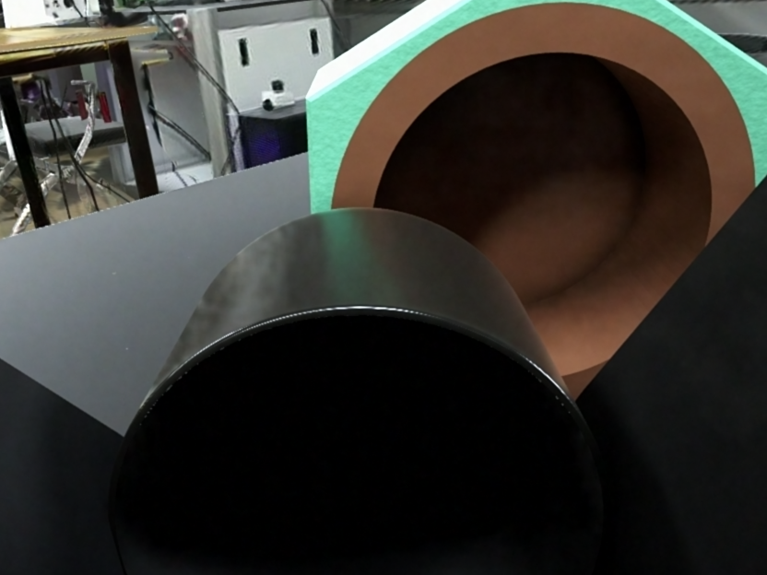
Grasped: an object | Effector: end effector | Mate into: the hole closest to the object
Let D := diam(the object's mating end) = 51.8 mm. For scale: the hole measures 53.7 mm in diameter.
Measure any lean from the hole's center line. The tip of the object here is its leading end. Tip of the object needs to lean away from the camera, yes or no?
No
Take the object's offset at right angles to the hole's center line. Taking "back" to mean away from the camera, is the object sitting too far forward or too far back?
too far back
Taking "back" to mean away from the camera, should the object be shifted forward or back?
forward
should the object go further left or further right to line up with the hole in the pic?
further right
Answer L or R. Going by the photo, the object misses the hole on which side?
L
